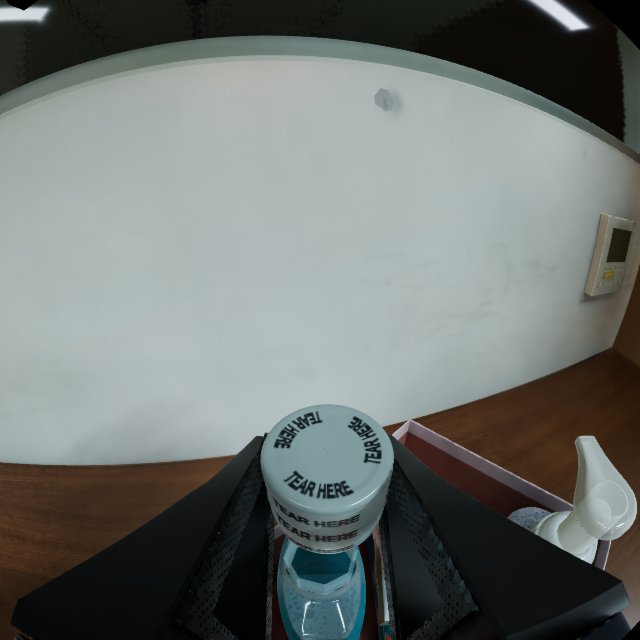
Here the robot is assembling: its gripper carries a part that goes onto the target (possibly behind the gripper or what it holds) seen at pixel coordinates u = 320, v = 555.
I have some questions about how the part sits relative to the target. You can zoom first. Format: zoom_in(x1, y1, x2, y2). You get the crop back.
zoom_in(150, 350, 440, 640)
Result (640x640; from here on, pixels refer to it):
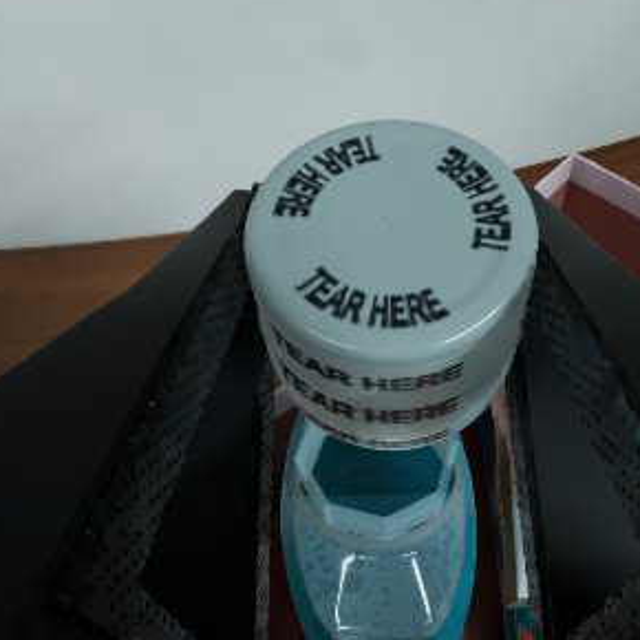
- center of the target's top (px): (377, 453)
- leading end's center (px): (392, 346)
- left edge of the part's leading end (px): (278, 344)
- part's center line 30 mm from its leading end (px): (391, 235)
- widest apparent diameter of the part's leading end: 229 px
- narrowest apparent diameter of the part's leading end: 197 px
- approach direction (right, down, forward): [0.01, 0.89, 0.46]
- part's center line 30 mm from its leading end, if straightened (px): (394, 213)
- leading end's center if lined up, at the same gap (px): (375, 385)
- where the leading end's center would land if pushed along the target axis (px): (390, 420)
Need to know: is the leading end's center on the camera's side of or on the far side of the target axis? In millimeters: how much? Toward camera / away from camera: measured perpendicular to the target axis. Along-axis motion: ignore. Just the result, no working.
far side, 6.3 mm
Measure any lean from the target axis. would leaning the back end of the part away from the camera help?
yes
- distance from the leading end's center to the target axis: 6.7 mm
